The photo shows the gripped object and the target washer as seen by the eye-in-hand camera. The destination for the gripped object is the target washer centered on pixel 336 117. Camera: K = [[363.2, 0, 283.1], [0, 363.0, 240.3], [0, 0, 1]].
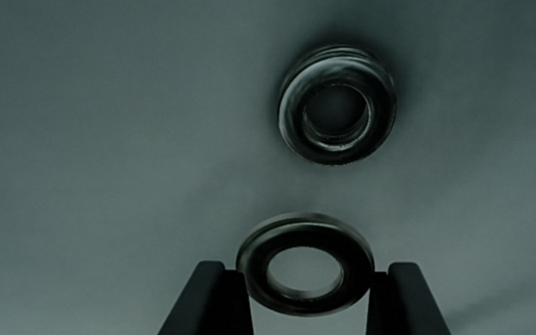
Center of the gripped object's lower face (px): (304, 265)
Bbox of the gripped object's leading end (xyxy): [237, 211, 373, 308]
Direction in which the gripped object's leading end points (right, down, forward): [0.07, -0.65, 0.75]
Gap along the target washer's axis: 22.3 mm
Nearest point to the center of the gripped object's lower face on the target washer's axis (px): (346, 203)
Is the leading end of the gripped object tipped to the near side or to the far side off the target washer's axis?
Far side
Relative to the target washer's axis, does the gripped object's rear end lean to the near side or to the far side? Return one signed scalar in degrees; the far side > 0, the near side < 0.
-4
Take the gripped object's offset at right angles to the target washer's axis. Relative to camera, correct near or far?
Near
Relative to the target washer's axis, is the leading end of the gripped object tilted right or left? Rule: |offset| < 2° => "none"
none
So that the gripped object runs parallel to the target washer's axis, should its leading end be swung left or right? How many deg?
Left, 1°
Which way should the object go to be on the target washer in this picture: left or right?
right
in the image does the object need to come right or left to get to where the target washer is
right
